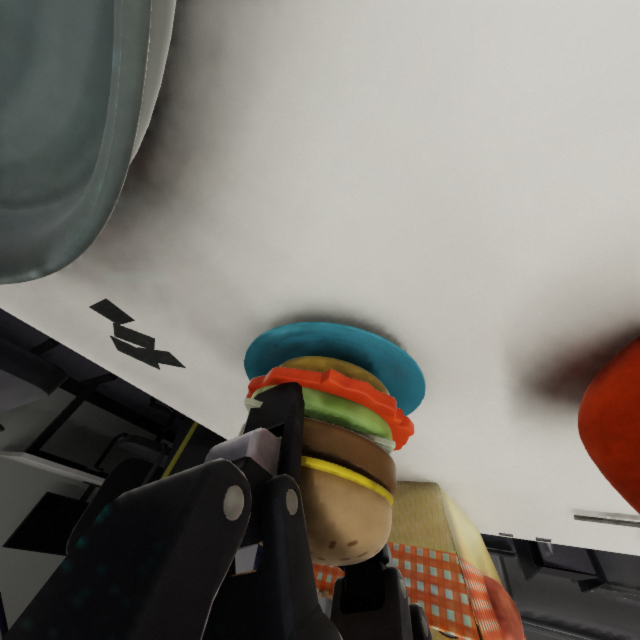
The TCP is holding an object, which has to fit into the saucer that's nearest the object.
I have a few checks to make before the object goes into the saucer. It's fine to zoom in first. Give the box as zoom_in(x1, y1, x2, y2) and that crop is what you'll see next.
zoom_in(190, 250, 500, 560)
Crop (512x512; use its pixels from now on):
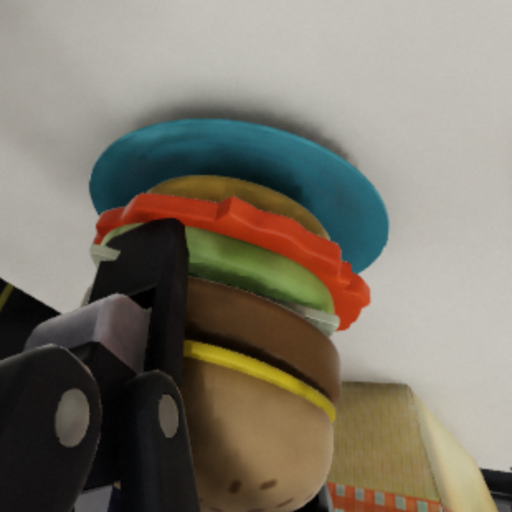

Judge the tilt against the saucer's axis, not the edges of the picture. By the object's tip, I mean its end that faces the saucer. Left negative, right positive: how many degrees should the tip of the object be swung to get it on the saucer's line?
-2°

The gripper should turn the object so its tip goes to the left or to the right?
So the tip goes to the left.

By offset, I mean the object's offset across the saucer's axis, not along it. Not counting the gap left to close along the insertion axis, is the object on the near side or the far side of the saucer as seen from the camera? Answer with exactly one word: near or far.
near

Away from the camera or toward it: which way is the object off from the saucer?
toward

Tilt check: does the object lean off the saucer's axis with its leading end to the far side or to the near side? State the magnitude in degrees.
1 degree to the near side
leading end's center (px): (232, 228)
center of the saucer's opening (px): (232, 227)
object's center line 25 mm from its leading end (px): (215, 308)
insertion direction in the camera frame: [0.18, -0.69, 0.70]
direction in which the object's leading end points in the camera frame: [0.21, -0.70, 0.69]
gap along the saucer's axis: 3.3 mm
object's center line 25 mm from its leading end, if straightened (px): (218, 309)
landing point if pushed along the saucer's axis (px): (233, 219)
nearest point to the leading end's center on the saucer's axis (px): (230, 236)
